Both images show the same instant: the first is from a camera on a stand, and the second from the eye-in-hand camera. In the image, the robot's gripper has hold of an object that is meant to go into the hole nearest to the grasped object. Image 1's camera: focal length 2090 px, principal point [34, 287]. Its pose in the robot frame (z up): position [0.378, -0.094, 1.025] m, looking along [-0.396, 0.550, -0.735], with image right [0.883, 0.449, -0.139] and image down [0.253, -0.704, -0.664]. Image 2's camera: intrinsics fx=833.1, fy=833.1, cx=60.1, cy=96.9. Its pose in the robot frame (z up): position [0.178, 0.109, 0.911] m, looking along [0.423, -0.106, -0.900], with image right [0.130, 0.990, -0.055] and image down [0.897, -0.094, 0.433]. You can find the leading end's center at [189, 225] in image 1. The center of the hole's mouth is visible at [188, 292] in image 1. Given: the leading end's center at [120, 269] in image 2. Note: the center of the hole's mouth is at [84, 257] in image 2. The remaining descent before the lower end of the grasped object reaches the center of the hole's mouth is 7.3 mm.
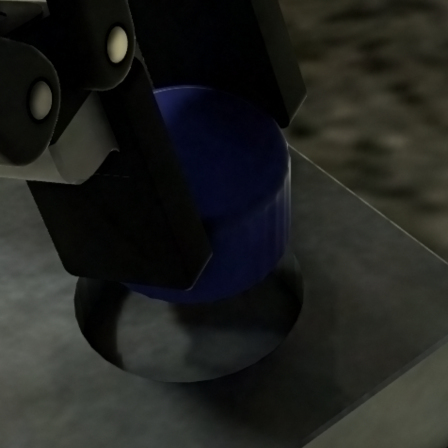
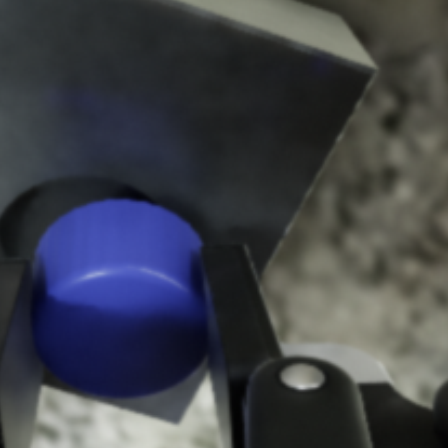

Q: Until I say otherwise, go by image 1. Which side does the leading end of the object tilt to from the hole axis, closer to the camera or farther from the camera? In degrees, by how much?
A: 3° farther

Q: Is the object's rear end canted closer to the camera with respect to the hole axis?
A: yes

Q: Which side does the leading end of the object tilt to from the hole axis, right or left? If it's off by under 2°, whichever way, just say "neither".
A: left

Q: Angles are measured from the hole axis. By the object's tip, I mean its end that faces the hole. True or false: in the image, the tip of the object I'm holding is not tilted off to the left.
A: False

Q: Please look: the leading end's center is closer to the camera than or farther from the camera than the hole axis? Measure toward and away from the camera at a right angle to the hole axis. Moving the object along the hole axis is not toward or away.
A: farther
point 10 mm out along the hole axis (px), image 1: [182, 248]
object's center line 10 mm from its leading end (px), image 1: [188, 181]
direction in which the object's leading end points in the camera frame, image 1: [0.07, 0.64, 0.77]
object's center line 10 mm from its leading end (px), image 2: [121, 309]
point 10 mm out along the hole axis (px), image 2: [82, 291]
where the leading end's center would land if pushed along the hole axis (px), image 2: [119, 244]
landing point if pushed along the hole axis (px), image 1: [193, 257]
